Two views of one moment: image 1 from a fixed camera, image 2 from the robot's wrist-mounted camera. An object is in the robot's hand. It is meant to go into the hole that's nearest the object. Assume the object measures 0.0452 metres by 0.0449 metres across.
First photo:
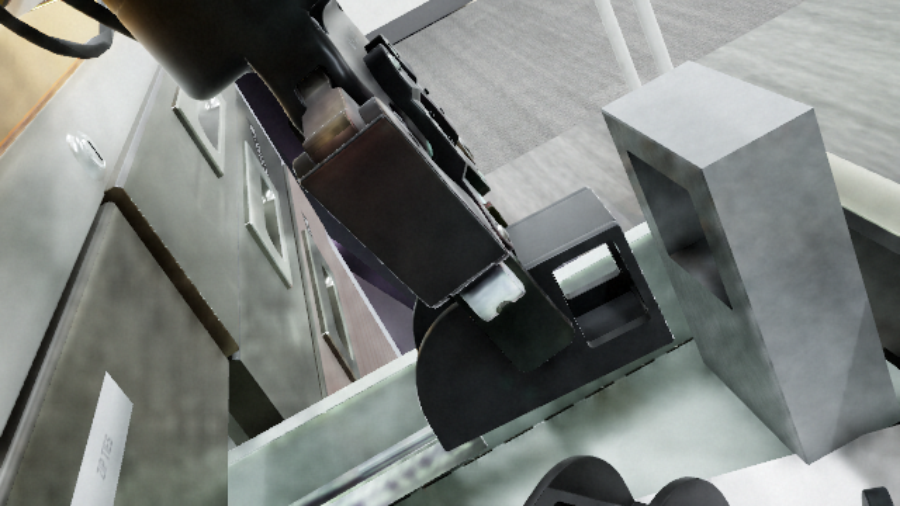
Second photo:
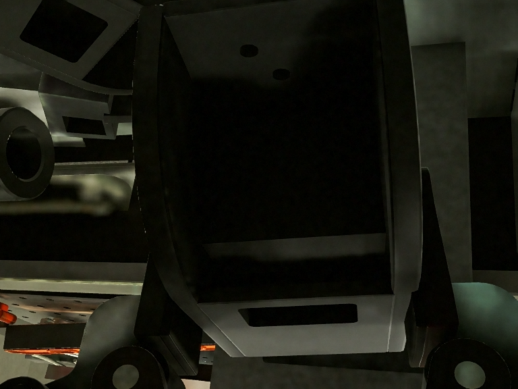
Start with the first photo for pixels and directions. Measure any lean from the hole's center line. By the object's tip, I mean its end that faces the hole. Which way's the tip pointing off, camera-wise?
Toward the camera.
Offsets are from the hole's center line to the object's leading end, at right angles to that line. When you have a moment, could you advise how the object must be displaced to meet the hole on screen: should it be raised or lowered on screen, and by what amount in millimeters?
Raised, 1.7 mm
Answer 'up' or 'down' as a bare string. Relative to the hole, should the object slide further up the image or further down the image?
up
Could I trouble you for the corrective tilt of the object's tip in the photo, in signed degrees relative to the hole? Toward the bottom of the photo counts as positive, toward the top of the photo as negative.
-2°
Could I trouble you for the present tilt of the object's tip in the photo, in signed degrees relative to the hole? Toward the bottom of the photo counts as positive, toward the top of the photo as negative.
+2°
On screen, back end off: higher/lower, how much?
Higher, 2°
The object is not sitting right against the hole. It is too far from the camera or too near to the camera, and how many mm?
Too near to the camera, by 6.1 mm.
